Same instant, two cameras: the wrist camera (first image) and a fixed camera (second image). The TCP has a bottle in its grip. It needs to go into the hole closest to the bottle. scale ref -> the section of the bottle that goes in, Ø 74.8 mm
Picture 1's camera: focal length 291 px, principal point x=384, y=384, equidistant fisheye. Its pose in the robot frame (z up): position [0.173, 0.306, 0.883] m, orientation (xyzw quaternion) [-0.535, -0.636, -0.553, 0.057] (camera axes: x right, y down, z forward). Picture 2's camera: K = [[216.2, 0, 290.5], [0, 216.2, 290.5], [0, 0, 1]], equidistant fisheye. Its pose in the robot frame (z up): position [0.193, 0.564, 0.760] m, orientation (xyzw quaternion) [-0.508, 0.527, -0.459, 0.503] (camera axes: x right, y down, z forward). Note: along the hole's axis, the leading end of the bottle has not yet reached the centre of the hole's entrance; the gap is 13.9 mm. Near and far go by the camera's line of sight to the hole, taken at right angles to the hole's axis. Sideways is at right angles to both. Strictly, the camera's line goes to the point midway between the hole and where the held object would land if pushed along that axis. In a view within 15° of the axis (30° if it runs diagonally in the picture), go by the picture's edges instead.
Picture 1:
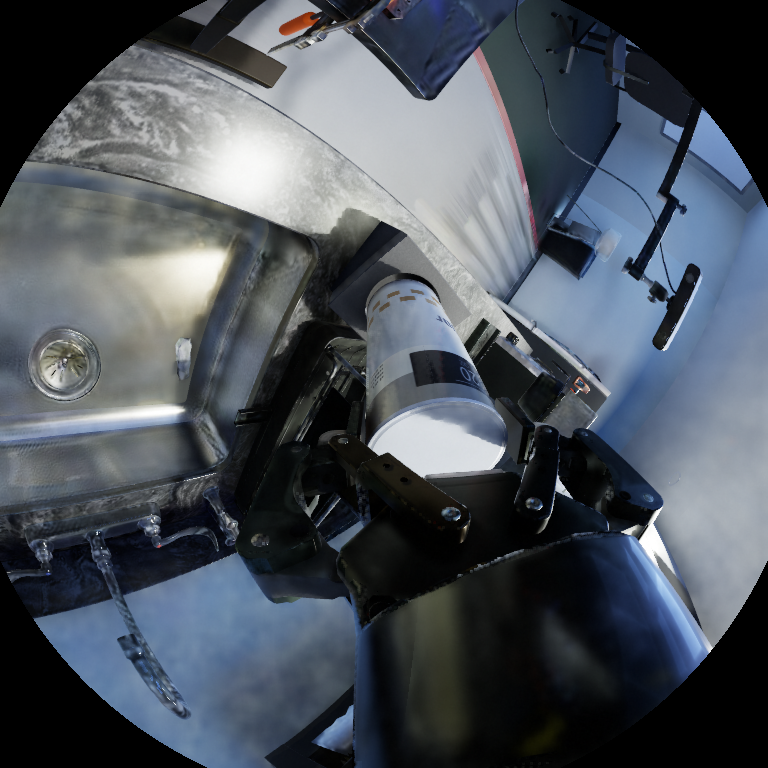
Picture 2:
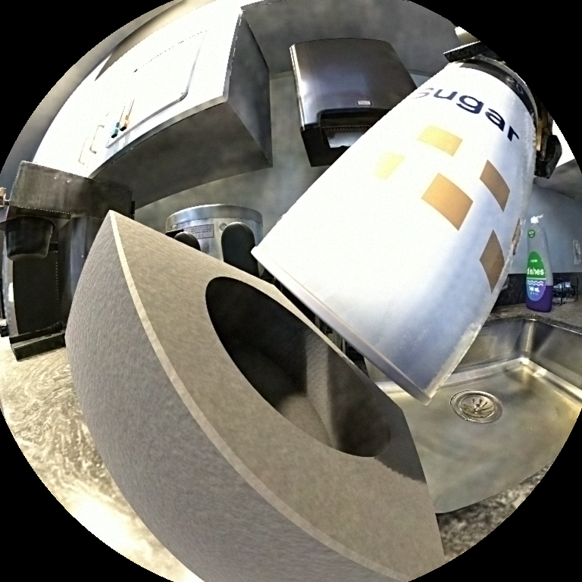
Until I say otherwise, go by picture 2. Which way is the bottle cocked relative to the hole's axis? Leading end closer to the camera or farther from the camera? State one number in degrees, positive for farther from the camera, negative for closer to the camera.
-3
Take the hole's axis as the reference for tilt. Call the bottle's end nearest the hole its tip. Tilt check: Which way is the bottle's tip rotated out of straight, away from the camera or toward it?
The tip is rotated 3° toward the camera.
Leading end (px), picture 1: x=404, y=314
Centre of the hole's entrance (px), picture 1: x=403, y=310
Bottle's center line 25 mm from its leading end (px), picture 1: x=406, y=325
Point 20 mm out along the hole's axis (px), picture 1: x=406, y=316
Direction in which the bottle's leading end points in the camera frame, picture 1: [-0.04, -0.60, 0.80]
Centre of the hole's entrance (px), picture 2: x=309, y=354
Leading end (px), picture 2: x=340, y=326
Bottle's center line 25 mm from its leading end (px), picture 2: x=386, y=269
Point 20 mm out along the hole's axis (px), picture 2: x=350, y=311
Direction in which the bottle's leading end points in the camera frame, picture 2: [-0.65, 0.76, 0.06]
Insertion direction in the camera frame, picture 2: [-0.66, 0.75, 0.11]
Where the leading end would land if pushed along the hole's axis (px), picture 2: x=312, y=356
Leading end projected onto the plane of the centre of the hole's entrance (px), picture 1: x=402, y=309
